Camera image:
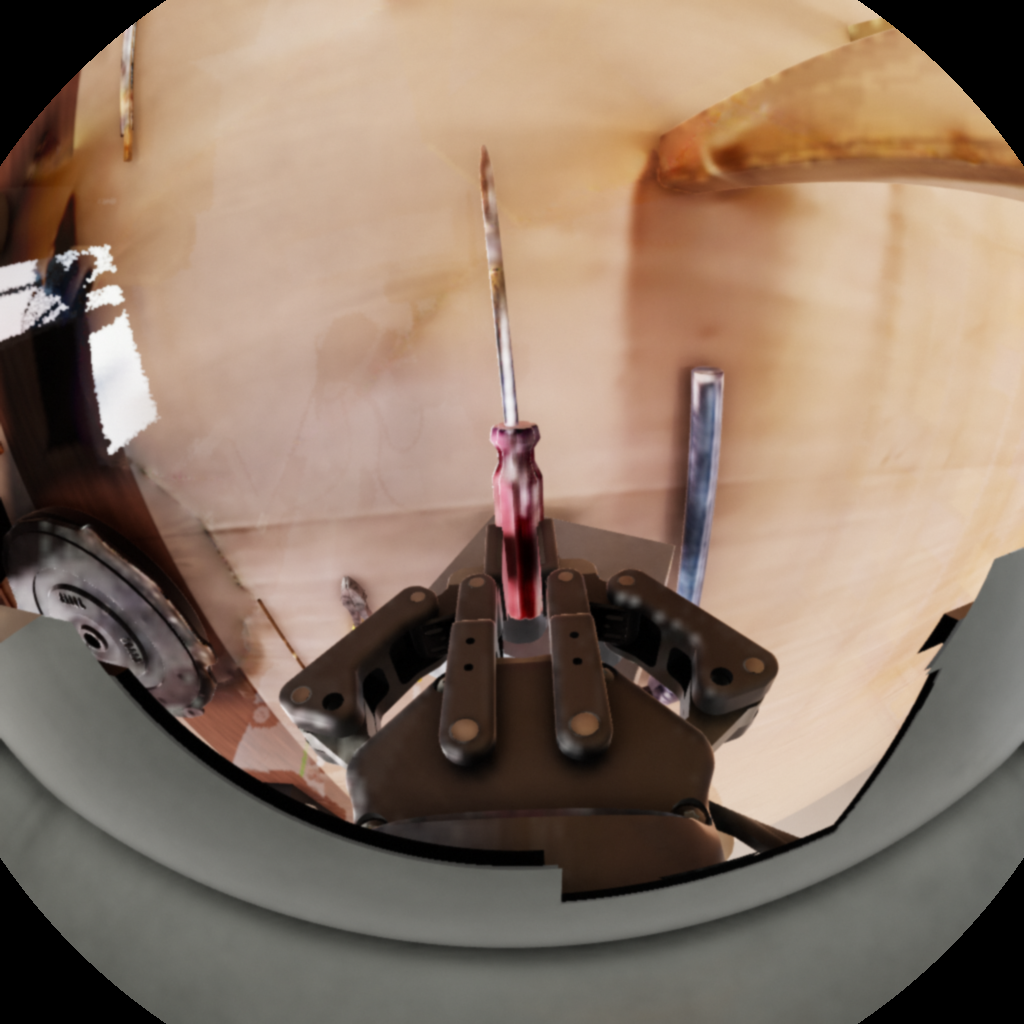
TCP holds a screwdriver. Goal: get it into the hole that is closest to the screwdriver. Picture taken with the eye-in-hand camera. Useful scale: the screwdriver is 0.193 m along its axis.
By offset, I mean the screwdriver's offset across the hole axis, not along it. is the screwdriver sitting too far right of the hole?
yes
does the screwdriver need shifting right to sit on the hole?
no
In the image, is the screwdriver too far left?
No
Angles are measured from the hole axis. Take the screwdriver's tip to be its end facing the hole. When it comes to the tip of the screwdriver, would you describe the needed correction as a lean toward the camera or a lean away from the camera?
Away
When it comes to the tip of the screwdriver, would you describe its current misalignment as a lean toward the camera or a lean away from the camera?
Toward
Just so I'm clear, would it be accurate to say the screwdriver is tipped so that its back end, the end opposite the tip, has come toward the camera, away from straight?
No
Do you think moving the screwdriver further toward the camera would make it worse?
No
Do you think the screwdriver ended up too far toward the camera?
No
